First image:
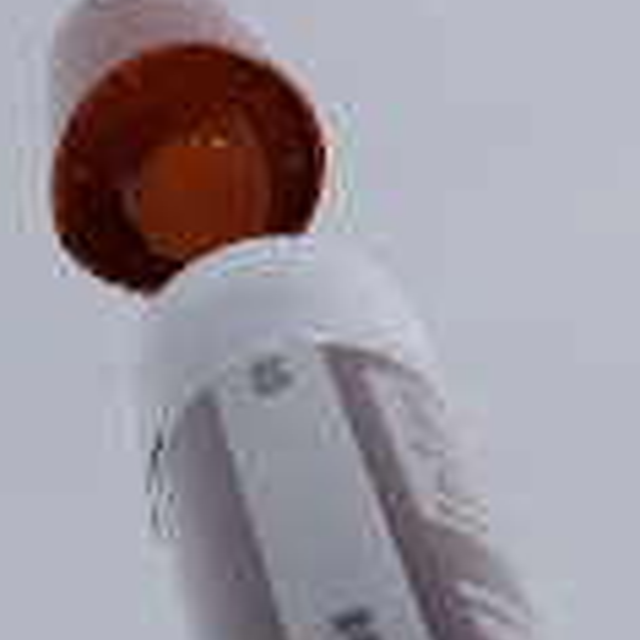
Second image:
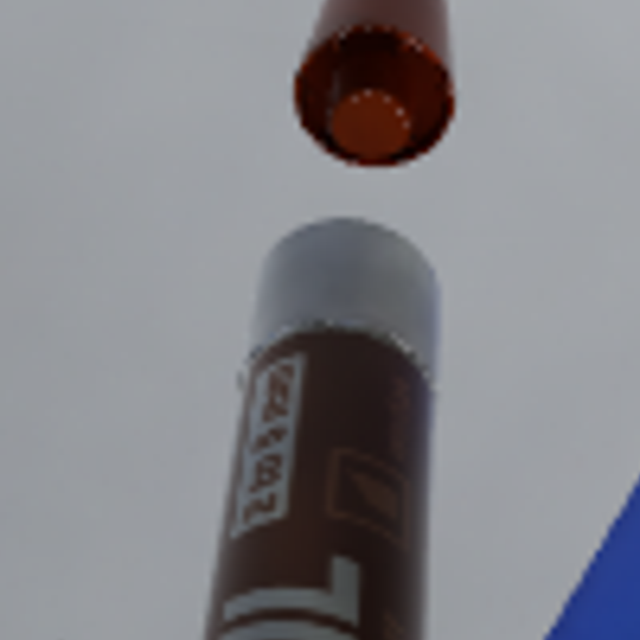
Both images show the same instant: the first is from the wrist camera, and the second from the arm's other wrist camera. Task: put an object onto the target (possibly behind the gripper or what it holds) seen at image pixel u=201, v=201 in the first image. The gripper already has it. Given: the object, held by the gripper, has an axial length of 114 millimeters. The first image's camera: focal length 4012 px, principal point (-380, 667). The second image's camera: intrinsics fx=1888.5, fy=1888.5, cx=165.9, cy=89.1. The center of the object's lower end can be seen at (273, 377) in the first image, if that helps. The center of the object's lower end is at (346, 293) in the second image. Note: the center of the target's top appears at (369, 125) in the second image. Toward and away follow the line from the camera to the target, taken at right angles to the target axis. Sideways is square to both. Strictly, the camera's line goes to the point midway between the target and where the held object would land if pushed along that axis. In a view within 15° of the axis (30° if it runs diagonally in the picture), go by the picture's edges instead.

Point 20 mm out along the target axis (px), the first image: (246, 309)
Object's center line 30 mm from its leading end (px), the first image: (344, 584)
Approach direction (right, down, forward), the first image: [-0.01, -0.44, 0.90]
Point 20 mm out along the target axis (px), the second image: (355, 228)
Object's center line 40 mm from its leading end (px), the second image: (318, 591)
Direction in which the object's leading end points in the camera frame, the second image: [0.14, -0.49, 0.86]
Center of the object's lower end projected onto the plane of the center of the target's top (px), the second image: (370, 125)
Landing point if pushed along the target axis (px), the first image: (200, 201)
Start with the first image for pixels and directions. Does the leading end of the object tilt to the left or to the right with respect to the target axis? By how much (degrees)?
Right, 1°
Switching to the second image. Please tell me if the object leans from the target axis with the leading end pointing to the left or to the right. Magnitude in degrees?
Left, 1°
